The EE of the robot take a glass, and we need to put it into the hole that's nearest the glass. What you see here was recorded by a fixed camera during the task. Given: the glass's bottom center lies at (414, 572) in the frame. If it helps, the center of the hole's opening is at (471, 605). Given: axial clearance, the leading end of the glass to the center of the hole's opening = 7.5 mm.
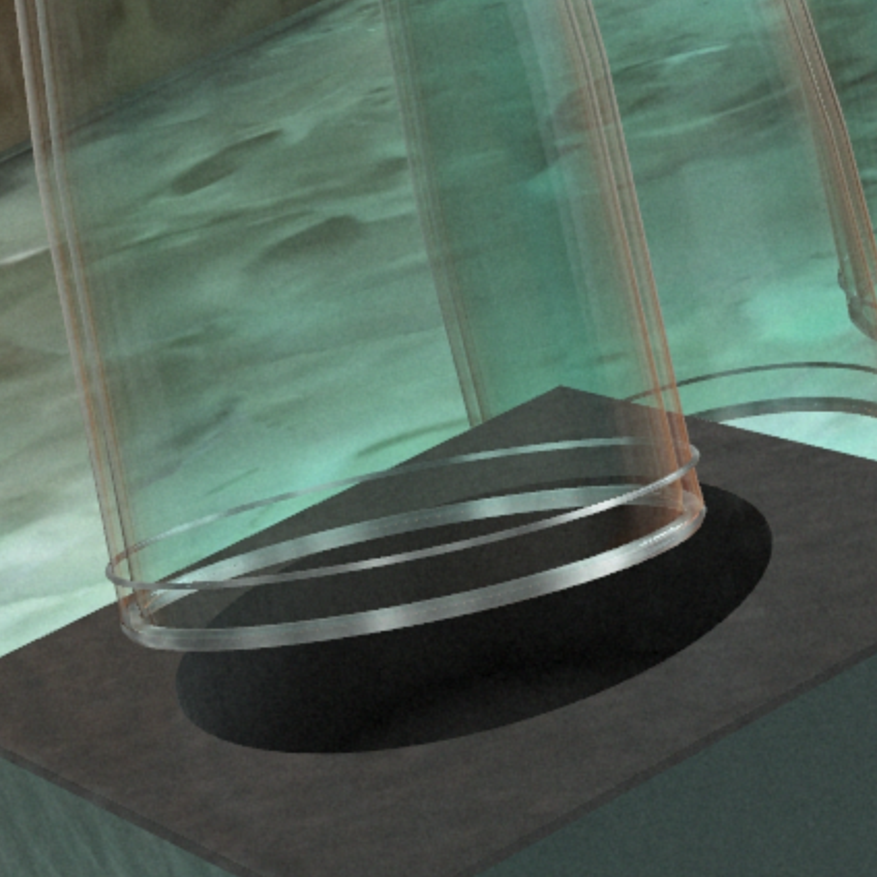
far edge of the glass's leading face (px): (399, 530)
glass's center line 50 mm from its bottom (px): (322, 118)
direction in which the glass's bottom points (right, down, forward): [0.20, 0.97, 0.13]
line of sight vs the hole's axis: 68 deg
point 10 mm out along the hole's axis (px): (447, 524)
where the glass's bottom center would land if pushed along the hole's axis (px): (432, 634)
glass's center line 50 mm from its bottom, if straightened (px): (290, 140)
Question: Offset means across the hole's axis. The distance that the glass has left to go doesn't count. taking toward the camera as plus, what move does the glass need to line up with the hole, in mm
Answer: -4.9 mm
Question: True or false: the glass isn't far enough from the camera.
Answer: True
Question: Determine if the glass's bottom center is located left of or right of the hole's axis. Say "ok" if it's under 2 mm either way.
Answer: left
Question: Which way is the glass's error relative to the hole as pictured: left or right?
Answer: Left
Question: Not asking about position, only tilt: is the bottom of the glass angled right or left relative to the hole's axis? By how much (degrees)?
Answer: left, 4 deg
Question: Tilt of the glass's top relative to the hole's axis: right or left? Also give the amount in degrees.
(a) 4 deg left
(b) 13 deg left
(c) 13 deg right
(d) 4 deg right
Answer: d
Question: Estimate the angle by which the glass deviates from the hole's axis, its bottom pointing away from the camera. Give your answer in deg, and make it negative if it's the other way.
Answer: -12
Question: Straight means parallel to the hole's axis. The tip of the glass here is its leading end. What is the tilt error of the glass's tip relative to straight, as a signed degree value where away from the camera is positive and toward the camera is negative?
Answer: -12°
